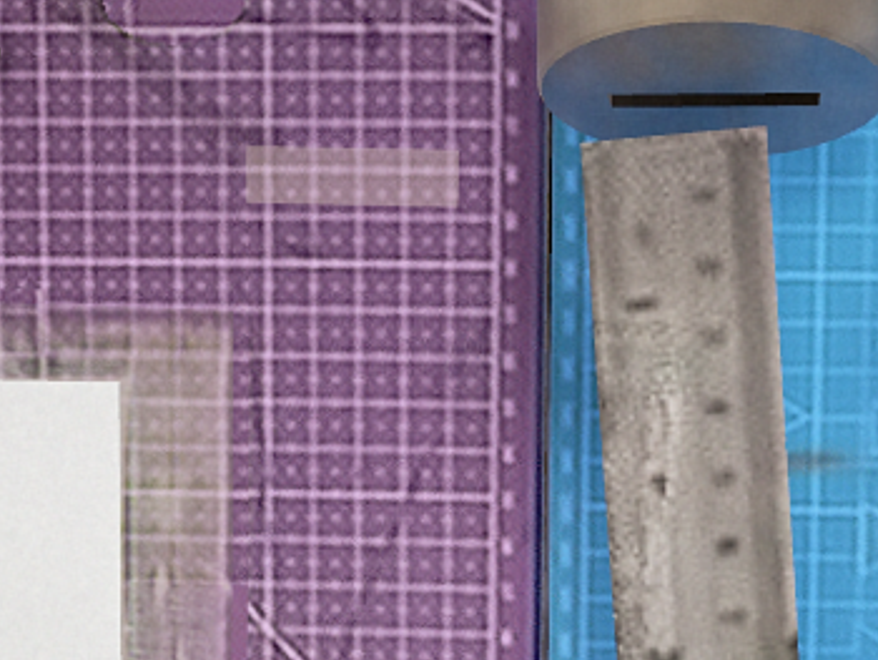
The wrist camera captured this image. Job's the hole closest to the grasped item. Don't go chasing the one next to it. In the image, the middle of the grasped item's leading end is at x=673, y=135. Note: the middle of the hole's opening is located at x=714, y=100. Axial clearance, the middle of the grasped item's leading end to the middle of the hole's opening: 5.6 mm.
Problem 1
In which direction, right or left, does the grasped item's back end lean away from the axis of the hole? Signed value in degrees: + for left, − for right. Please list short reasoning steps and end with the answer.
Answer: Leading end at x=673, y=135
50 mm back along its center line: x=696, y=492
If it were straight, that would be at x=670, y=492
The difference has a component of 26.4 px right
At about 7.01 px/mm, that's 26.4 / 7.01 = 3.8 mm
Its back end leans asin(3.8 / 50) = 4° that way, so its leading end points left
Answer: -4
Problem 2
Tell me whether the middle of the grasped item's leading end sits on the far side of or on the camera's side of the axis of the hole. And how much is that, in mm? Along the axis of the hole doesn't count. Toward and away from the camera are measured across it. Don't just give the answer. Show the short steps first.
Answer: Leading end at x=673, y=135, hole at x=714, y=100
Gap along the axis ≈ 5.6 mm
Pushed straight in, it lands at x=673, y=95
Its miss has a component of 4.2 px towards the camera
Scale that way ≈ 2.77 px/mm
Offset = 4.2 / 2.77 = 1.5 mm
Answer: Camera's side, 1.5 mm
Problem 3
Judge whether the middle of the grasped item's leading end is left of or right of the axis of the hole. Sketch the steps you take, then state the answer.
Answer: Leading end at x=673, y=135, hole at x=714, y=100
Gap along the axis ≈ 5.6 mm
Pushed straight in, it lands at x=673, y=95
Its miss has a component of 41.0 px left
Scale that way ≈ 7.09 px/mm
Offset = 41.0 / 7.09 = 5.8 mm
Answer: Left
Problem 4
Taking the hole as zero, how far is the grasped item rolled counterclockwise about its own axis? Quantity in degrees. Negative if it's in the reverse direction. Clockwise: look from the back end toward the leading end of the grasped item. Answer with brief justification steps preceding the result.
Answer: Across its leading end, its midline runs from x=581, y=144 to x=766, y=127
Matched to the hole, that would run from x=580, y=143 to x=766, y=128
So it's rolled about 1° counterclockwise
Answer: 1
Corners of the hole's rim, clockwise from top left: x=607, y=94, x=820, y=92, x=818, y=106, x=611, y=107
